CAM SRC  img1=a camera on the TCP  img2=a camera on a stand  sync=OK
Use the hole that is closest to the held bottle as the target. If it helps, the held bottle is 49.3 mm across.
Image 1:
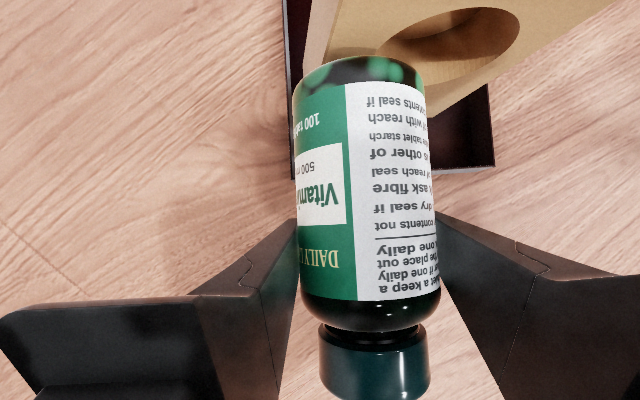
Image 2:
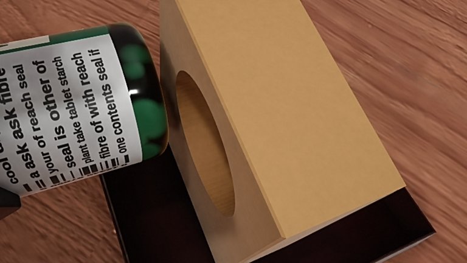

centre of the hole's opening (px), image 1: [437, 56]
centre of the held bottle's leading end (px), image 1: [355, 87]
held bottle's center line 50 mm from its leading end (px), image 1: [363, 215]
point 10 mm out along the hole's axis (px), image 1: [439, 83]
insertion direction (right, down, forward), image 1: [-0.07, -1.00, 0.04]
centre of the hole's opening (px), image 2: [202, 145]
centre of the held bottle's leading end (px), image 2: [151, 88]
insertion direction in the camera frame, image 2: [0.91, -0.30, 0.29]
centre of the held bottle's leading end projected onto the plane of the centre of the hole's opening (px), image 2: [170, 82]
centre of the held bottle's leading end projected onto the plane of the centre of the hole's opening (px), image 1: [353, 68]
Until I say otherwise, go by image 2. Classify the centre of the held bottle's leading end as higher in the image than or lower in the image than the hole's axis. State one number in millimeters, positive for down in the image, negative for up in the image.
-23.9
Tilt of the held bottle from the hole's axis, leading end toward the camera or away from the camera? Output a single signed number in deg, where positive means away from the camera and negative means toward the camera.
1.3
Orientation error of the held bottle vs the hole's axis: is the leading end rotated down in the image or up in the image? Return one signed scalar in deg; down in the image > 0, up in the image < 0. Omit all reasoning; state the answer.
2.1
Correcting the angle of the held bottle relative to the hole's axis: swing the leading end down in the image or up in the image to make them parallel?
up
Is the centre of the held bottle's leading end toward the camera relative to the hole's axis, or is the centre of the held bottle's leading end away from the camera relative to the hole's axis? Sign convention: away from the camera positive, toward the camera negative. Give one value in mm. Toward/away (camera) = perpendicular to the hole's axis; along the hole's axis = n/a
20.0
